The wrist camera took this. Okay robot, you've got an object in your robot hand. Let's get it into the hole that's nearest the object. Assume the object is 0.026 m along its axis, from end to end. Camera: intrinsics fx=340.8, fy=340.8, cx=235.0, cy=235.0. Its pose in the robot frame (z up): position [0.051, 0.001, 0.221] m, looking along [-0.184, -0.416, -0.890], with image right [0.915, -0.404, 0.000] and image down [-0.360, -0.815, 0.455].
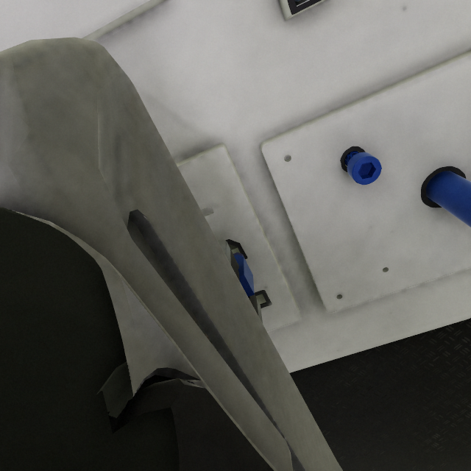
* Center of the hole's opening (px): [223, 254]
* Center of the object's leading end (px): [229, 262]
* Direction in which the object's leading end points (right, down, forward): [0.01, -0.46, 0.89]
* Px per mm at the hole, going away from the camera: 1.6
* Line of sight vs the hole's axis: 30°
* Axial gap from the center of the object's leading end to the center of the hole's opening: 11 mm
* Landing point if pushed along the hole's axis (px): [229, 252]
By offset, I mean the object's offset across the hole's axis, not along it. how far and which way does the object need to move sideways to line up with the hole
4 mm left
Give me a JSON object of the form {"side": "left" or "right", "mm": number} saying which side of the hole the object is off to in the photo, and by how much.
{"side": "right", "mm": 4}
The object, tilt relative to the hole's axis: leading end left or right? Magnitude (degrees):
0°
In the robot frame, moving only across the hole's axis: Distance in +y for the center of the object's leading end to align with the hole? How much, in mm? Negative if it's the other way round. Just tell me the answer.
0
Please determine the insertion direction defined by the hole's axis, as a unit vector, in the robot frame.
[0.00, 0.00, -1.00]
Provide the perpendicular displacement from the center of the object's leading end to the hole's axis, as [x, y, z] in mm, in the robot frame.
[-4.1, -0.1, 0.0]
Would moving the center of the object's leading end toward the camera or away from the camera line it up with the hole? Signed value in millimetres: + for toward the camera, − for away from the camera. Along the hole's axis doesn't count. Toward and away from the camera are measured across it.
-2
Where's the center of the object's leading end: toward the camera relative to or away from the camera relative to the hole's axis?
Toward
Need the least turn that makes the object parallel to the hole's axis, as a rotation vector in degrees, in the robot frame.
[0, 0, 0]
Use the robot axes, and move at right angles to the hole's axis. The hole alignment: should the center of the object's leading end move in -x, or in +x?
-x
